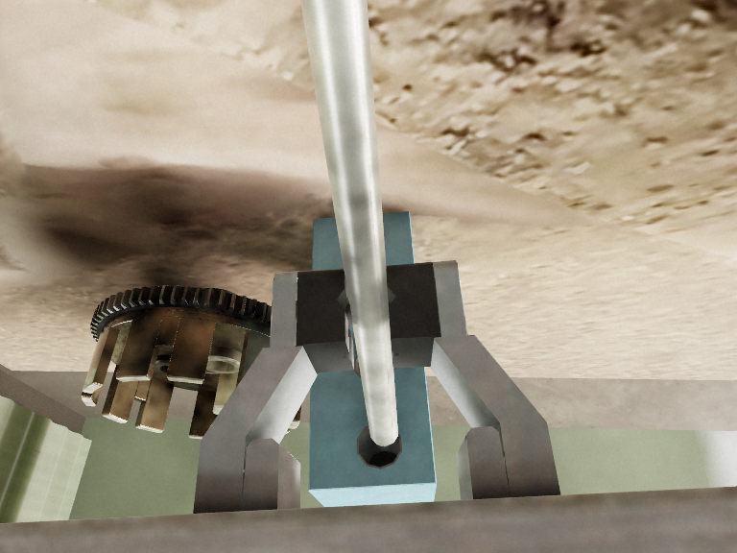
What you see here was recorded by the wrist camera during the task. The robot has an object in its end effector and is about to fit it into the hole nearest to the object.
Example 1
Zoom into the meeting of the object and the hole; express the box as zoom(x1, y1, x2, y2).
zoom(320, 350, 450, 480)
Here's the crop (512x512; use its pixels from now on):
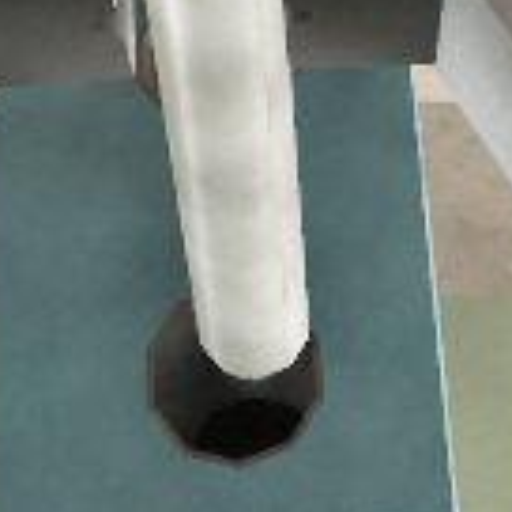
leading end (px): (253, 324)
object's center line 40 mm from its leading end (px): (222, 52)
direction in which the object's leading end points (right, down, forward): [0.07, 0.66, 0.75]
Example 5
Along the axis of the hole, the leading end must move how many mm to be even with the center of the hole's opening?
Unclear when looking along the axis: probably 2 to 22 mm. A side view would settle it.
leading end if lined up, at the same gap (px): (221, 324)
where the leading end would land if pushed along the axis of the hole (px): (263, 373)
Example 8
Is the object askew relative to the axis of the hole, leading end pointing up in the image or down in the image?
down
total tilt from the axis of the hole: 10 deg
